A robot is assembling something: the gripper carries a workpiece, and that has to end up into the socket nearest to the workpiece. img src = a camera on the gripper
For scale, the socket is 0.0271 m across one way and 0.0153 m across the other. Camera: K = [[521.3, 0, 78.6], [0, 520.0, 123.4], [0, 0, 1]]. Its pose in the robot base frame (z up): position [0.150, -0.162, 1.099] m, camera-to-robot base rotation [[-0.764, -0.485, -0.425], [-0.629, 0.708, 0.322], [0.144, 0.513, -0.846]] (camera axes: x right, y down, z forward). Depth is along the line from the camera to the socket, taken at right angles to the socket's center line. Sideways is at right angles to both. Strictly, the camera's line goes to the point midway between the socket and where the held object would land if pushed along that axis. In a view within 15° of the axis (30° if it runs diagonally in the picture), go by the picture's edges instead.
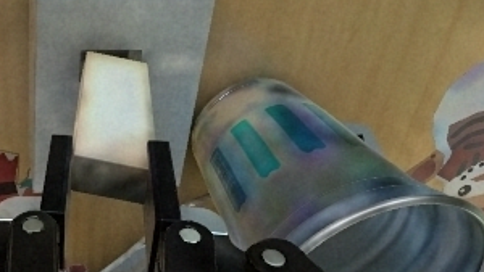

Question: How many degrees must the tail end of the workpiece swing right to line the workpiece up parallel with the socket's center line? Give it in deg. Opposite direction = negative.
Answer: 11
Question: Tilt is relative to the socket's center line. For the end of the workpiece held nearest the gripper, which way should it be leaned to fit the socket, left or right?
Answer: right
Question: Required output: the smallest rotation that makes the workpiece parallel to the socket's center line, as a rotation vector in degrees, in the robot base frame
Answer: [8, -9, 0]
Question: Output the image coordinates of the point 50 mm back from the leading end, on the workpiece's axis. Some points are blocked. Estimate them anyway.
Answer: [112, 135]
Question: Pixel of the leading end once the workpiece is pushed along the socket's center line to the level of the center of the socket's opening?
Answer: [111, 66]
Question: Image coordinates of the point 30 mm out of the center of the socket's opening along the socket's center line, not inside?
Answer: [125, 98]
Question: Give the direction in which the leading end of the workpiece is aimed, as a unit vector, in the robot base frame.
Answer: [-0.15, -0.14, -0.98]
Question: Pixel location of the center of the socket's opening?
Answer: [110, 66]
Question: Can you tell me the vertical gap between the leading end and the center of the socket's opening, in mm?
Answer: 5.5 mm
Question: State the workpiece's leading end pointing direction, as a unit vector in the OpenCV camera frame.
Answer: [0.07, -0.53, 0.85]
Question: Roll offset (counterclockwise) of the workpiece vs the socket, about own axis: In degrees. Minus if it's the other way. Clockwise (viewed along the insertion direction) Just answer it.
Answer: -8
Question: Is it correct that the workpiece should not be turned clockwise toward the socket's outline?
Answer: Yes
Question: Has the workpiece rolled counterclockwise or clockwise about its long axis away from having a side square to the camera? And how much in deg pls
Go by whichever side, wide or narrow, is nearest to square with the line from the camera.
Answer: Clockwise, 12°
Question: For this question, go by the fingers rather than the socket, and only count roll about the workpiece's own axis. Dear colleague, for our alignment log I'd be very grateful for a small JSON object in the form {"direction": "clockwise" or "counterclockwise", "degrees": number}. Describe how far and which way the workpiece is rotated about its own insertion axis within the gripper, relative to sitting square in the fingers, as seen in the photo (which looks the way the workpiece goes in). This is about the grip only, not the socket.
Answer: {"direction": "clockwise", "degrees": 9}
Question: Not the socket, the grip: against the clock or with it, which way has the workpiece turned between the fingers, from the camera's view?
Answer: with
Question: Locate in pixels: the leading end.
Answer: [113, 71]
